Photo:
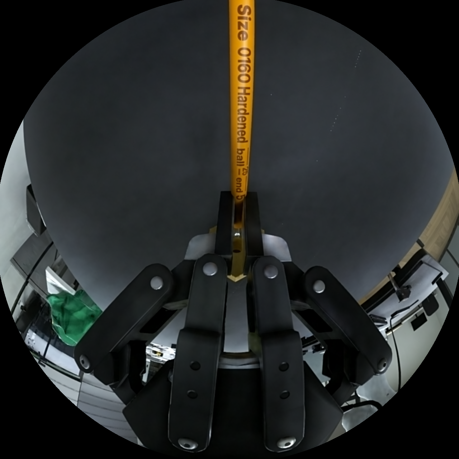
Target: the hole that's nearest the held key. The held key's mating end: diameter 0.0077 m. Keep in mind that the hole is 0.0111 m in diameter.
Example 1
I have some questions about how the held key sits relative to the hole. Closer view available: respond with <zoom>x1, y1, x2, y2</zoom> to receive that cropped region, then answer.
<zoom>190, 200, 290, 300</zoom>
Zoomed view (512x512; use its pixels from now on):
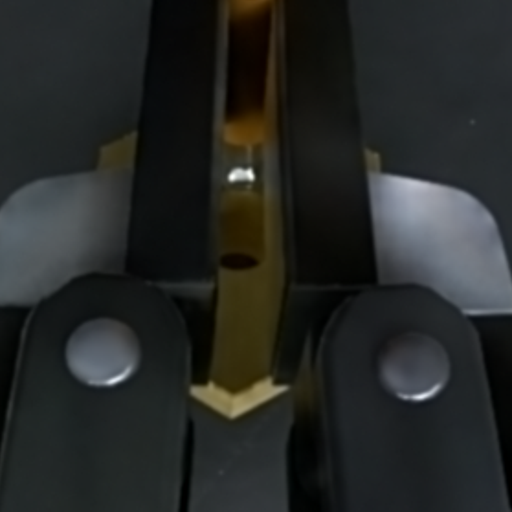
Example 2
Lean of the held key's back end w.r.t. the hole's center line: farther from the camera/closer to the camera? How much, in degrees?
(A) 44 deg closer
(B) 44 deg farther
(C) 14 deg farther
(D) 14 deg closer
C
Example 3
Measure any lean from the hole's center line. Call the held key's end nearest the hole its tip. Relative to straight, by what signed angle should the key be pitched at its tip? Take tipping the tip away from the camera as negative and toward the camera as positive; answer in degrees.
-14°
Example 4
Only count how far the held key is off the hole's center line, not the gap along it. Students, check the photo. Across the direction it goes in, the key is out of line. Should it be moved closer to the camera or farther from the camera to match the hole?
Closer
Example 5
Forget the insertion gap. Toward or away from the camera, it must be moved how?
Toward the camera
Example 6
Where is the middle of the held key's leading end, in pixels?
(240, 177)
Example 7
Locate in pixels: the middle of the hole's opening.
(237, 228)
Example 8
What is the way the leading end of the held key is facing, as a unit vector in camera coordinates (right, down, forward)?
[0.01, 0.60, 0.80]
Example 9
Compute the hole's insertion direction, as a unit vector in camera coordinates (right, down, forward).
[0.03, 0.39, 0.92]
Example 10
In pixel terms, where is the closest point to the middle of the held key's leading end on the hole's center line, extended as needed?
(238, 223)
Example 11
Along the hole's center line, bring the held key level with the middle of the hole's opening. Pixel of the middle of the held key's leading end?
(240, 183)
